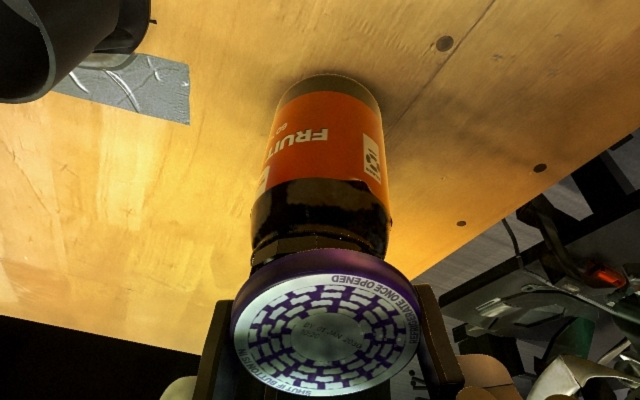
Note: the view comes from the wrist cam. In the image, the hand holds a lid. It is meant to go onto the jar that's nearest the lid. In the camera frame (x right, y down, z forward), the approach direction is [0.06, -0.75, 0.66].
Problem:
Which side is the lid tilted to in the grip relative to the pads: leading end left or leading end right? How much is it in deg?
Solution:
0.2° left
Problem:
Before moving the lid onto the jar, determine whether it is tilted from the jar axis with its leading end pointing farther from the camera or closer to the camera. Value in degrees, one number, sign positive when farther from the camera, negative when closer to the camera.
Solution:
18.0
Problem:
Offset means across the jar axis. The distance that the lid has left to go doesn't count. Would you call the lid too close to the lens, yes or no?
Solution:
Yes
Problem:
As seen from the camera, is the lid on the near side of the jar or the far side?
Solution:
near
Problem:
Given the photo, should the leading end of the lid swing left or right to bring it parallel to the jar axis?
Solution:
Right
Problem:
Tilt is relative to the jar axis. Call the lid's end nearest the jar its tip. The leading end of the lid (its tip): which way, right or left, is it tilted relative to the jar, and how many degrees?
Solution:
Left, 4.8°
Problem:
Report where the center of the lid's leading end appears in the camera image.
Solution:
x=326, y=320
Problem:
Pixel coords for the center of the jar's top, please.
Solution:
x=315, y=288
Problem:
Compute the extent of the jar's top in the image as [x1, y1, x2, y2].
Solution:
[248, 250, 382, 316]
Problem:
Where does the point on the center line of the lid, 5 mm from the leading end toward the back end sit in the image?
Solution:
x=326, y=332
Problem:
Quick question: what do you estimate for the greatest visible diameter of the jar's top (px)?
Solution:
135
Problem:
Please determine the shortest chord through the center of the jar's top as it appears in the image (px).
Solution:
64
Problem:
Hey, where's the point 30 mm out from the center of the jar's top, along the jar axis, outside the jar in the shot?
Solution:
x=309, y=359
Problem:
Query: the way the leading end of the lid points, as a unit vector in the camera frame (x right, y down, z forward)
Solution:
[-0.03, -0.51, 0.86]
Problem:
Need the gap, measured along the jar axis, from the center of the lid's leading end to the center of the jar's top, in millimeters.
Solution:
22.2
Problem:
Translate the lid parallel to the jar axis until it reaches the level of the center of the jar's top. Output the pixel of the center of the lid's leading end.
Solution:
x=329, y=266
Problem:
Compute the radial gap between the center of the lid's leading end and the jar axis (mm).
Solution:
20.1
